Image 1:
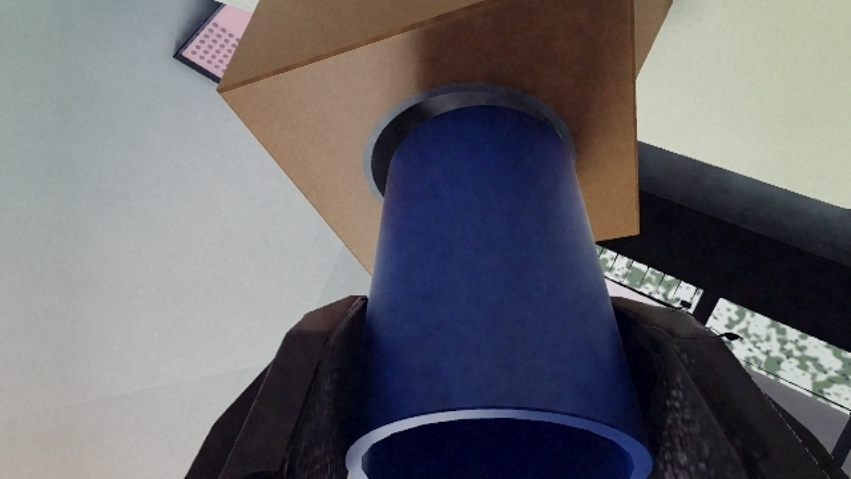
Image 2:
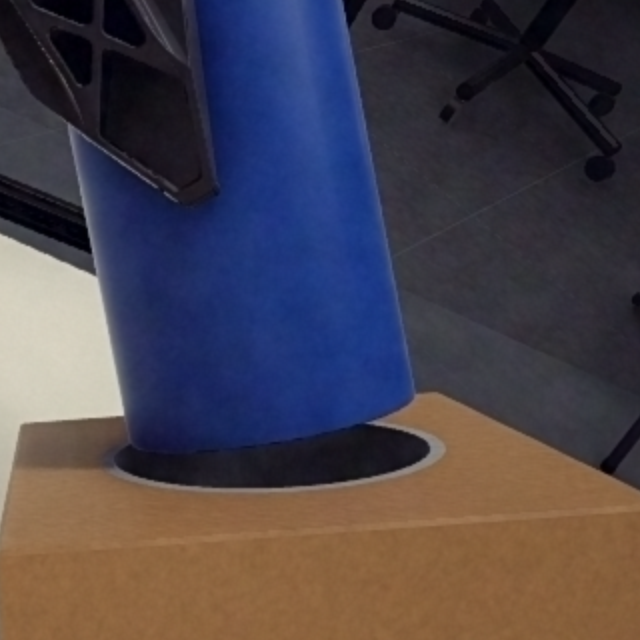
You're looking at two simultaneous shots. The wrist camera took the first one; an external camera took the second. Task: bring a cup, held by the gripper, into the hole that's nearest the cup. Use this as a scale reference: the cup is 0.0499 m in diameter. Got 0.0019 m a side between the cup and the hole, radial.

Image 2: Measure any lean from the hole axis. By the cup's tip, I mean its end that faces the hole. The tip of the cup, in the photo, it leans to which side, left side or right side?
right
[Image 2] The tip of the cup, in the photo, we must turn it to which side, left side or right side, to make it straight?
left
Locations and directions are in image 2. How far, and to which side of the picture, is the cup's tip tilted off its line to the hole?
7° to the right
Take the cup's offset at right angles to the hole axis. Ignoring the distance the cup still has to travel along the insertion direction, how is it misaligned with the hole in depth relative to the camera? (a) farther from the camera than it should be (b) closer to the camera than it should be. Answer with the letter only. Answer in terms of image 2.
a
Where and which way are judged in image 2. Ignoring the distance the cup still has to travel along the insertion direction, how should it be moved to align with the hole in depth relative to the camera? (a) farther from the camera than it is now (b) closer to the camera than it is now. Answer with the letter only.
b
